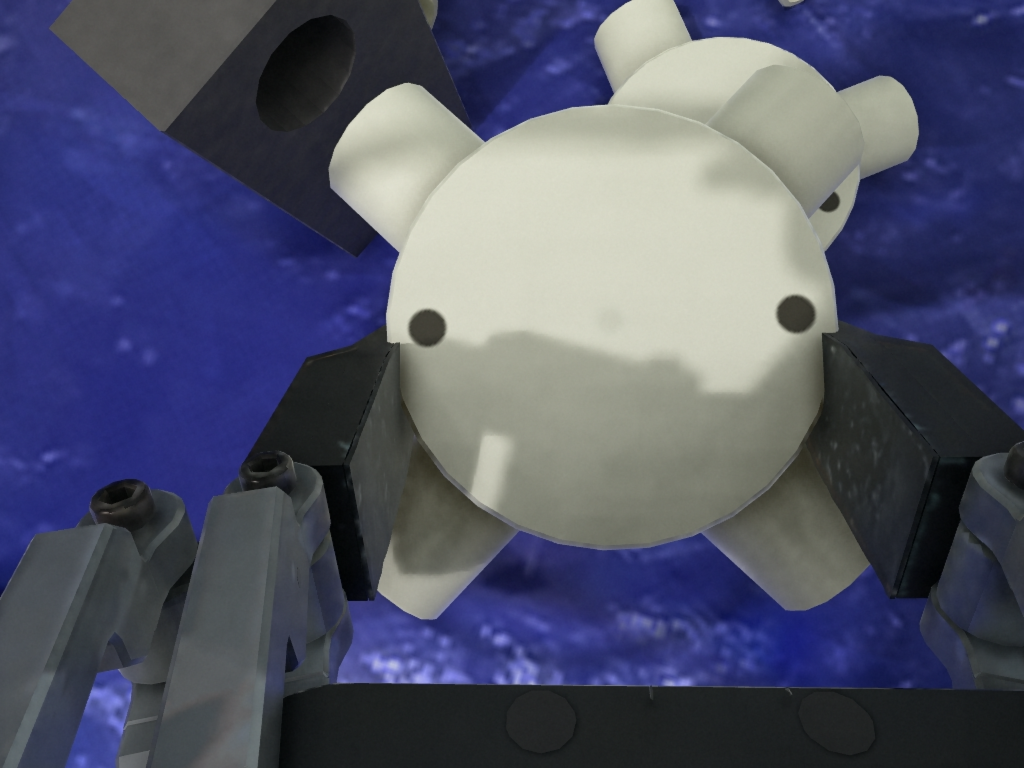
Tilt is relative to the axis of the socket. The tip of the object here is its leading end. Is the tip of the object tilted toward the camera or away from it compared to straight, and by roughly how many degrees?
Toward the camera, 2°
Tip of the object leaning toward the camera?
Yes
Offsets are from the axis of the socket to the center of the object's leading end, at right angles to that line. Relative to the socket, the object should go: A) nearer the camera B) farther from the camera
B
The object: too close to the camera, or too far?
Too close
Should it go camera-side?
No.
